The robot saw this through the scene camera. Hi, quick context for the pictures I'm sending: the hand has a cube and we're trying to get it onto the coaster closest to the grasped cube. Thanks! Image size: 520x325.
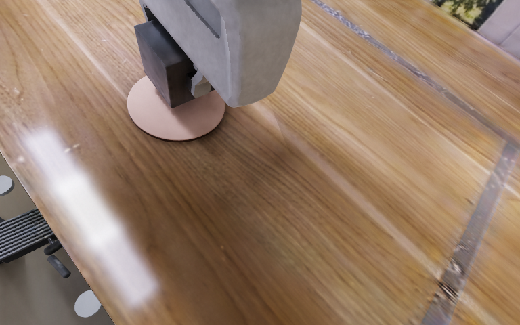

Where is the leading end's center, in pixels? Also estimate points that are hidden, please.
(182, 80)

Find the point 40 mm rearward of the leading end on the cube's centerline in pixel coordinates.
(180, 48)

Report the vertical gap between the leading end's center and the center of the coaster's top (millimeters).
16.1 mm

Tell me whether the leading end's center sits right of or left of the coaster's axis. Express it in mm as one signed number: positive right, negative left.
5.2

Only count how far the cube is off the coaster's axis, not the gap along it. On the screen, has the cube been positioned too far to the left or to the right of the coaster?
It has been positioned too far to the right.

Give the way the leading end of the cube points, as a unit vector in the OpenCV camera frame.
[-0.20, 0.45, 0.87]

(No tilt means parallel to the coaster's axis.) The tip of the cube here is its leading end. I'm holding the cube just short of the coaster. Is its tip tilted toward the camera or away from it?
Away from the camera.

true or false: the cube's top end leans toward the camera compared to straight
true

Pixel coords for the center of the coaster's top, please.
(178, 101)

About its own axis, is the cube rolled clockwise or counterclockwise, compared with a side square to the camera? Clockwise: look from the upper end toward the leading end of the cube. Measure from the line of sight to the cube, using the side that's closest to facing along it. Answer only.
Counterclockwise

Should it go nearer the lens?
Yes

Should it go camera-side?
Yes.
